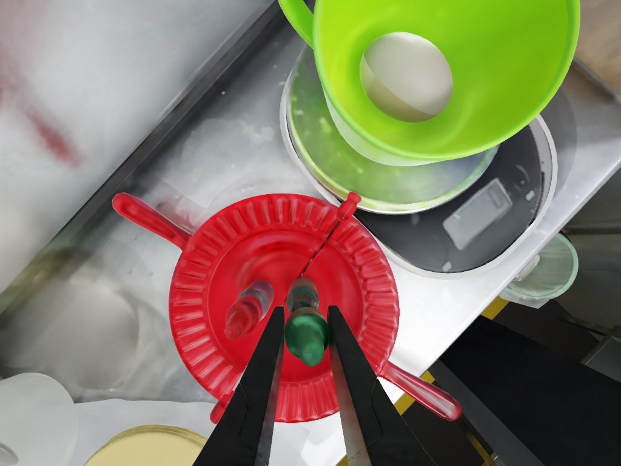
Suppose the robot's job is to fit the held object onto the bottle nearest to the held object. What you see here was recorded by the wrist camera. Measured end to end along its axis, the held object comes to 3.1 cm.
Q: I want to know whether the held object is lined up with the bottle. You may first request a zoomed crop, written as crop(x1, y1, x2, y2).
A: crop(240, 270, 360, 390)
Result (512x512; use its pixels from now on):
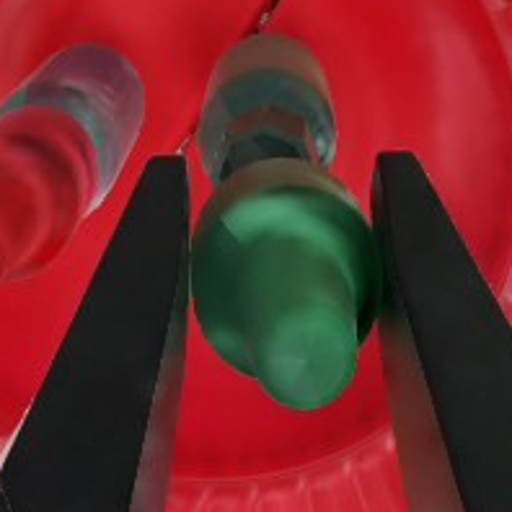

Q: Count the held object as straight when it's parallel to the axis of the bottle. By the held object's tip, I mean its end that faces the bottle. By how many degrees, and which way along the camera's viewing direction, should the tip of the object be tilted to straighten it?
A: 5° toward the camera

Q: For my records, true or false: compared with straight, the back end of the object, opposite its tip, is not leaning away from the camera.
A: True

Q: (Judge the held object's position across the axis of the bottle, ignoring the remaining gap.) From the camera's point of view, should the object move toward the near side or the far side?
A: Toward the far side.

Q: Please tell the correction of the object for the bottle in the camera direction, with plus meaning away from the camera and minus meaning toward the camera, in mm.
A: +2.8 mm
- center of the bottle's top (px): [262, 177]
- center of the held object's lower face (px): [279, 244]
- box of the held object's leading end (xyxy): [190, 154, 367, 336]
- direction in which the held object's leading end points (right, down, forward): [-0.05, 0.09, 0.99]
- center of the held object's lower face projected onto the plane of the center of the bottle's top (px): [288, 161]
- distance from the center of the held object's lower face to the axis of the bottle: 4.3 mm
